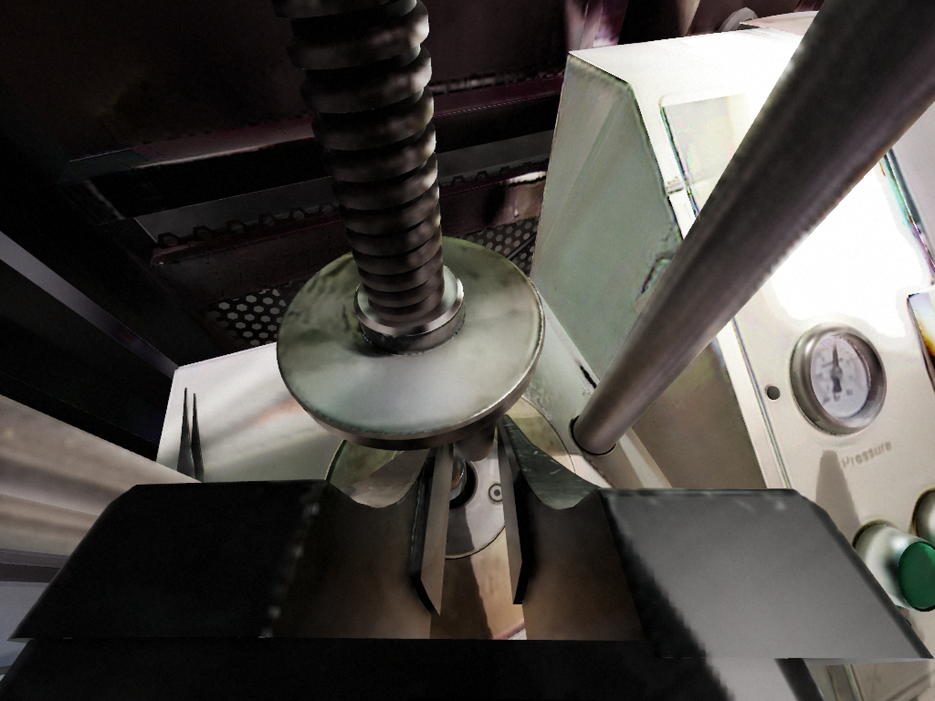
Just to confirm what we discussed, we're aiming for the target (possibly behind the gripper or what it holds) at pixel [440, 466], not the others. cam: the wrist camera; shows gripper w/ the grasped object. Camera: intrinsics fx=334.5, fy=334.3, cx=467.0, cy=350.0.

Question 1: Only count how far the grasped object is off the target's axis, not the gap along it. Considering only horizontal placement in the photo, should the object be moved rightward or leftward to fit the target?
It should be moved leftward.

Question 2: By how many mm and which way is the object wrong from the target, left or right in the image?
17 mm right

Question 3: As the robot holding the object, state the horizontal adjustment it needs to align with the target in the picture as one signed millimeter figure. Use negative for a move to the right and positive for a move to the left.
+17 mm

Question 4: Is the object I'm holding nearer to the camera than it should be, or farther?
It's farther than it should be.

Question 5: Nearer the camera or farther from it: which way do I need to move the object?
Nearer the camera.

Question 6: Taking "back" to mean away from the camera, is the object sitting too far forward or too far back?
too far back

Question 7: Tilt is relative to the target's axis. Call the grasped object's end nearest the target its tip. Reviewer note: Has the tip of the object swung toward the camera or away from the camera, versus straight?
The tip has swung 5° away from the camera.

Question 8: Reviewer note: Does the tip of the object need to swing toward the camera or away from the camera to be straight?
The tip needs to swing 5° toward the camera.
